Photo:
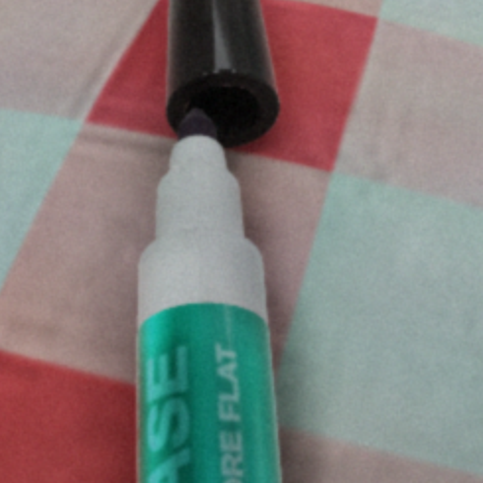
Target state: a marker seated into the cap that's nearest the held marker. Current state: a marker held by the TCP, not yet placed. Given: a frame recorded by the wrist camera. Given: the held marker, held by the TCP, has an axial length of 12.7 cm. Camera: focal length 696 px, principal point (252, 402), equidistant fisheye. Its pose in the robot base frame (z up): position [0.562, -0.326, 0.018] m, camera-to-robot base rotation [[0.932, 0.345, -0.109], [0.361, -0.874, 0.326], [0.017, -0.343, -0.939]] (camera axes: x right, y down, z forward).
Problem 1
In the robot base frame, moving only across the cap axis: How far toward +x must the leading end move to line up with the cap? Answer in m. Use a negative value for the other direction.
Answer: 0.0034
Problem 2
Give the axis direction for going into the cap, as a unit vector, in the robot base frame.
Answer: [-0.43, 0.90, 0.00]
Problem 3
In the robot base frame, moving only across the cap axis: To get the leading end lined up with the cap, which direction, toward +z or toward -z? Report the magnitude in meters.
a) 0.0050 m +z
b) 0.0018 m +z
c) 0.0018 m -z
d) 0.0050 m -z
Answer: c
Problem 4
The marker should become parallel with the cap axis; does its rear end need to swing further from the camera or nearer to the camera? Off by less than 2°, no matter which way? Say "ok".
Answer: Further
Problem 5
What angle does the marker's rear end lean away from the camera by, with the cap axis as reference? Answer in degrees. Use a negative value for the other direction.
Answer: -3
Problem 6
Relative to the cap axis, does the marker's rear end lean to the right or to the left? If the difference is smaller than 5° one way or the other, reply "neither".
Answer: neither
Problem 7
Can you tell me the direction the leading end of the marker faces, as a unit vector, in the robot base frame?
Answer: [-0.42, 0.91, -0.04]
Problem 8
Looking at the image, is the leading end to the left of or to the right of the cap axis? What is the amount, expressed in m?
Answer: 0.0037 m left
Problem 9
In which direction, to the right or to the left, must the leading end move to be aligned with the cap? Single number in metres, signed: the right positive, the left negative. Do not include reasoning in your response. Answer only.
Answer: 0.0037
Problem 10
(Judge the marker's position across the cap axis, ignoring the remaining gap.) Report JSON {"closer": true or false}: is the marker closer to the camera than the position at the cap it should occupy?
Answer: {"closer": true}
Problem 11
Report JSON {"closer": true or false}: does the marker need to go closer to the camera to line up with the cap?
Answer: {"closer": false}
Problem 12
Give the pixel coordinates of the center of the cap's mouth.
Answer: (223, 113)
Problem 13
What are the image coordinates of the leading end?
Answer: (196, 110)
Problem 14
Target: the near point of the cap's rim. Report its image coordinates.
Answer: (222, 86)
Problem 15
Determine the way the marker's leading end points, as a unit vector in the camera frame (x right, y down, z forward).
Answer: [-0.06, -0.92, 0.38]
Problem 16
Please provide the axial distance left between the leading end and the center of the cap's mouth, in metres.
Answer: 0.0010
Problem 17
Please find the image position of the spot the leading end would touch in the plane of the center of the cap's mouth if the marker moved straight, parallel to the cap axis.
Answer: (196, 106)
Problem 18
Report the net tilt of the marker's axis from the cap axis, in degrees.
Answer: 3
